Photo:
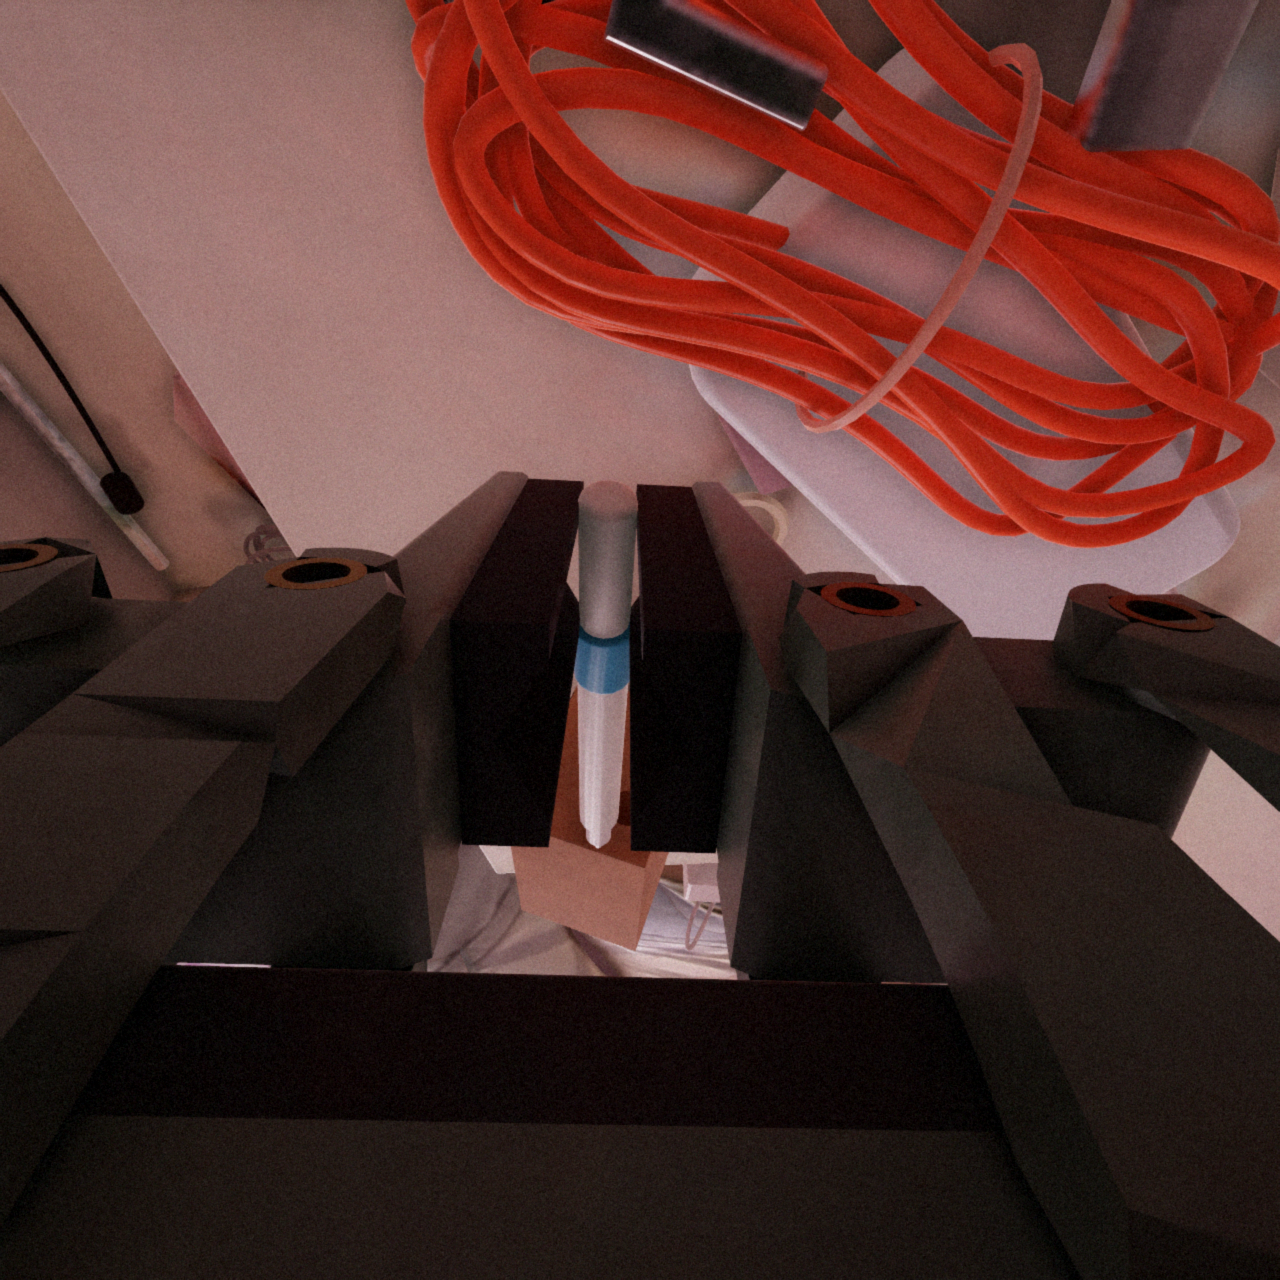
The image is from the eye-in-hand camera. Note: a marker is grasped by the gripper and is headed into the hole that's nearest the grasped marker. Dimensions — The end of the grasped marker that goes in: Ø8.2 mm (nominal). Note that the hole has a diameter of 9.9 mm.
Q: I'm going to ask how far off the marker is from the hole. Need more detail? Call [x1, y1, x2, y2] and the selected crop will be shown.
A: [500, 760, 710, 970]
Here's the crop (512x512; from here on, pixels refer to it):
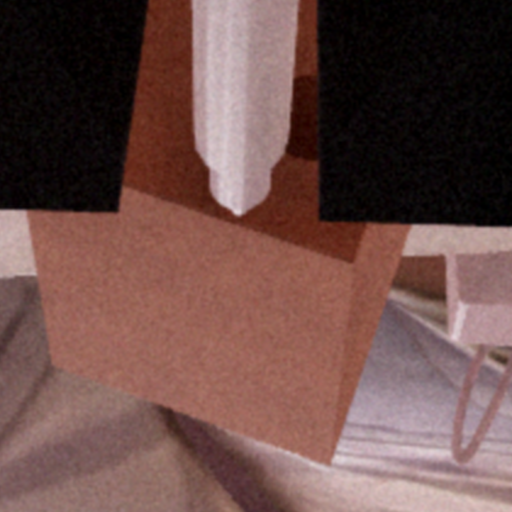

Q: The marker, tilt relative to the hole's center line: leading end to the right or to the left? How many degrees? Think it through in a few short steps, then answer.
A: Leading end at [239, 209]
30 mm back along its center line: [243, 56]
If it were straight, that would be at [241, 36]
The difference has a component of 3.1 px to the right
At about 12.32 px/mm, that's 3.1 / 12.32 = 0.3 mm
Its back end leans asin(0.3 / 30) = 1° that way, so its leading end points to the left
So: Left, 1°

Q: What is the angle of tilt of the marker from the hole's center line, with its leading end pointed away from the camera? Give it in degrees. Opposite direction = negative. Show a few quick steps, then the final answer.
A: If it were straight, the marker would be seen about 27° from end-on
It's seen about 24° from end-on
Its back end leans 27 - 24 = 3° nearer to the camera, so its leading end points further from the camera
So: 3

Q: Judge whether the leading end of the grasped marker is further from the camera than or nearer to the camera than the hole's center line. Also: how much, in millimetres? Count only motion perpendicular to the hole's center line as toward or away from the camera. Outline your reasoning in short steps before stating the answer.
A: Leading end at [239, 209], hole at [313, 117]
Gap along the axis ≈ 6.0 mm
Pushed straight in, it lands at [238, 239]
Its miss has a component of 125.1 px nearer to the camera
Scale that way ≈ 9.23 px/mm
Offset = 125.1 / 9.23 = 13.6 mm
So: Nearer, 13.6 mm
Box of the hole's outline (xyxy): [265, 75, 361, 160]
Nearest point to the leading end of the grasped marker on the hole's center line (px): [315, 86]
